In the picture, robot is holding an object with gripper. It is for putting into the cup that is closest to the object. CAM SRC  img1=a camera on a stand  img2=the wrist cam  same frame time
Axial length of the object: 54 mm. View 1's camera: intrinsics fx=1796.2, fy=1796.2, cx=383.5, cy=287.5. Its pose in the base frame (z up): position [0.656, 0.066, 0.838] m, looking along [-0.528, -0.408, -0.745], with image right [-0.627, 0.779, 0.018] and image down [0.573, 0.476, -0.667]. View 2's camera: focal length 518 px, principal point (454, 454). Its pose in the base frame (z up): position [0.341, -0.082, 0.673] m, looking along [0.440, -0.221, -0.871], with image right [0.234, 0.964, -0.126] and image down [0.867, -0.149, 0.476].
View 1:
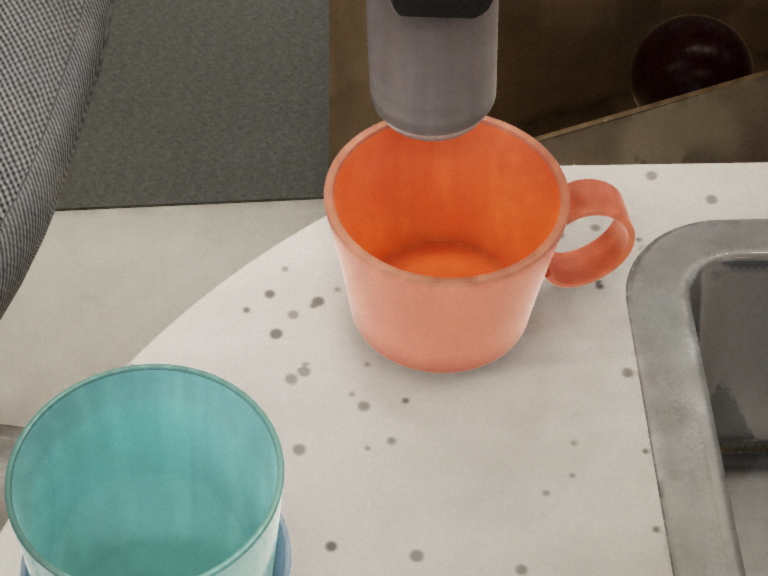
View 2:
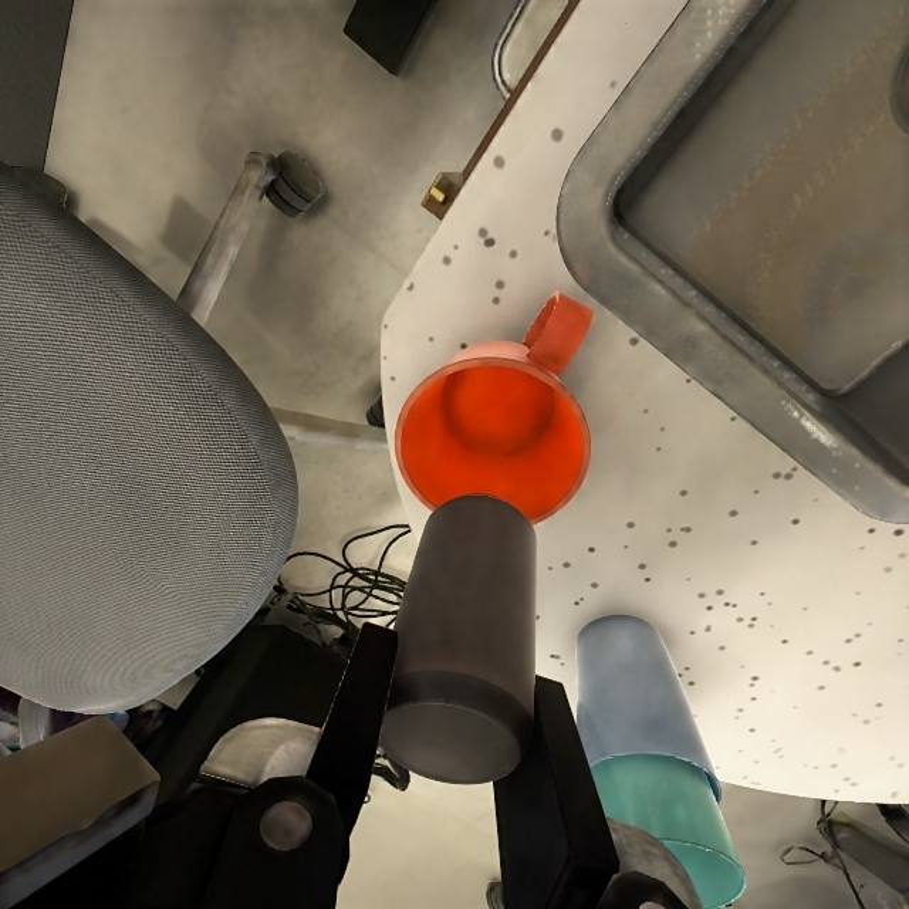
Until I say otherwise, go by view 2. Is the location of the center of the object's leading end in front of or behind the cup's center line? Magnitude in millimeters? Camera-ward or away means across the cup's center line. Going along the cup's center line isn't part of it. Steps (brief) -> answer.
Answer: View 2: leading end at (481, 532), cup at (490, 453)
View 1: leading end at (433, 104), cup at (447, 192)
Let g be the gap along the axis, d the offset away from view 2's camera, and s the offset to the right in view 2
s ≈ 0.4 mm
In view 2 it looks 19.8 mm out along the axis: 0.48 g + 0.88 d = 19.8
In view 1 it looks 19.3 mm out along the axis: 0.71 g - 0.42 d - 0.57 s = 19.3
Solving: g = 30.9 mm, d = 5.7 mm
=> 5.7 mm behind

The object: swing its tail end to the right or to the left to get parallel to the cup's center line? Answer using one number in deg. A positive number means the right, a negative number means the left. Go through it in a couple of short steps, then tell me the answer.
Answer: Leading end at (481, 532)
50 mm back along its center line: (450, 722)
If it were straight, that would be at (456, 715)
The difference has a component of 4.7 px to the left
At about 6.03 px/mm, that's 4.7 / 6.03 = 0.8 mm
Its tail end leans asin(0.8 / 50) = 1° that way, so its leading end points to the right
=> 1

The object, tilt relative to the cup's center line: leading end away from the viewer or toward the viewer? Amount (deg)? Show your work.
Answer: If it were straight, the object would be seen about 37° from end-on
It's seen about 40° from end-on
Its tail end leans 40 - 37 = 3° away from the viewer, so its leading end points toward the viewer
=> 3° toward
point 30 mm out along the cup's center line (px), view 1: (452, 97)
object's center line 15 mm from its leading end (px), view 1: (432, 52)
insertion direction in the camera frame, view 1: [-0.02, 0.67, 0.75]
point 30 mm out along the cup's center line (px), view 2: (482, 511)
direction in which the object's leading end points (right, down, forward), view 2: [0.14, -0.51, 0.85]
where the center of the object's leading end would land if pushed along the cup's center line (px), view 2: (489, 469)
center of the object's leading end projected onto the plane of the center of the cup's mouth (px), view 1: (428, 202)
